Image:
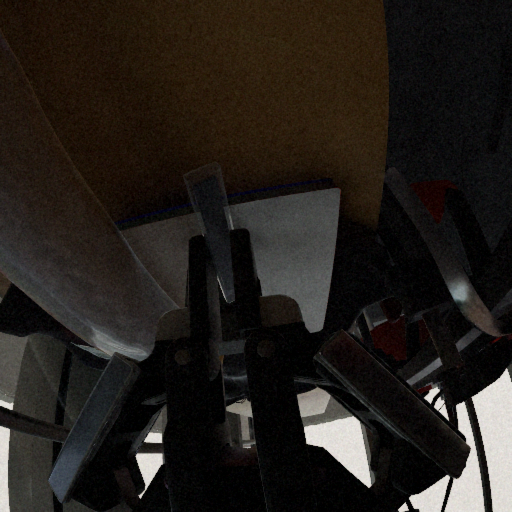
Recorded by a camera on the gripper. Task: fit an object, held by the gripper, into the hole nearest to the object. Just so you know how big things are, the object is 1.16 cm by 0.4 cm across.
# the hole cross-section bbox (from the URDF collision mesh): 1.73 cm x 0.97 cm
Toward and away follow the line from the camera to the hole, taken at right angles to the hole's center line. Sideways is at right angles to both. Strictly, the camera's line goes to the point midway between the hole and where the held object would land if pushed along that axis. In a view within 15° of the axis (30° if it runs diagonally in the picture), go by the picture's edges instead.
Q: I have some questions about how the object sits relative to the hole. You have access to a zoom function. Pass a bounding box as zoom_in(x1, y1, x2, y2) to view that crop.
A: zoom_in(180, 230, 280, 330)
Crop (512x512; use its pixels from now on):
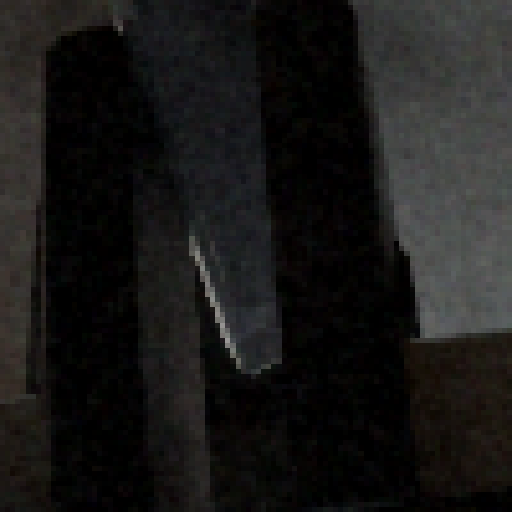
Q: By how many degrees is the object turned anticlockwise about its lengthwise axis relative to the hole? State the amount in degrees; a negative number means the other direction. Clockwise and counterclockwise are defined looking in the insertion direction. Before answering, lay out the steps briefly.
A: Across its leading end, its midline runs from (238, 367) to (341, 308)
Matched to the hole, that would run from (231, 345) to (350, 330)
So it's rolled about 27° anticlockwise
=> +27
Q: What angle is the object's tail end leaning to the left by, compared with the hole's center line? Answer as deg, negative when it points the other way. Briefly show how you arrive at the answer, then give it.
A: Leading end at (290, 337)
30 mm back along its center line: (228, 128)
If it were straight, that would be at (198, 142)
The difference has a component of 33.6 px to the right
At about 12.73 px/mm, that's 33.6 / 12.73 = 2.6 mm
Its tail end leans asin(2.6 / 30) = 5° that way, so its leading end points to the left
=> -5
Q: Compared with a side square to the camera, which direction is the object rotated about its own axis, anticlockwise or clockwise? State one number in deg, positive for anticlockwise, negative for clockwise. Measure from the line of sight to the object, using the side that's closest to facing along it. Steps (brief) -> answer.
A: Across its leading end, its midline runs from (238, 367) to (341, 308)
Square to the camera, that would run from (232, 354) to (348, 320)
So it's rolled about 16° anticlockwise
=> +16
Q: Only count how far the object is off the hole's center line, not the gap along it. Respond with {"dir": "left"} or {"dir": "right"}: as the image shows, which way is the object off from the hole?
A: {"dir": "right"}
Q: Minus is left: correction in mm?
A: -6.0 mm
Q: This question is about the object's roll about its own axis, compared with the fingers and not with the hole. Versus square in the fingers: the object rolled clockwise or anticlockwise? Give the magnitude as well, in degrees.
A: 26° anticlockwise
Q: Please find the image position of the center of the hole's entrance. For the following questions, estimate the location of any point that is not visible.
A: (243, 379)
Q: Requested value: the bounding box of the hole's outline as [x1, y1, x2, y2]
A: [162, 325, 330, 434]
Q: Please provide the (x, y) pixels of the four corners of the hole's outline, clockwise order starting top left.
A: (162, 352), (323, 325), (330, 407), (162, 434)
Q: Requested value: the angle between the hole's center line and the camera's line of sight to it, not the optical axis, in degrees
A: 33
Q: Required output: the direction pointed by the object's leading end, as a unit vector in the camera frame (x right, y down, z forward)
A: [0.10, 0.67, 0.74]
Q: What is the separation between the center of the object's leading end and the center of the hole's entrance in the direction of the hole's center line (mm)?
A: 6.3
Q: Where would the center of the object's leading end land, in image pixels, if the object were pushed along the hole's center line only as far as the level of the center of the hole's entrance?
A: (305, 369)
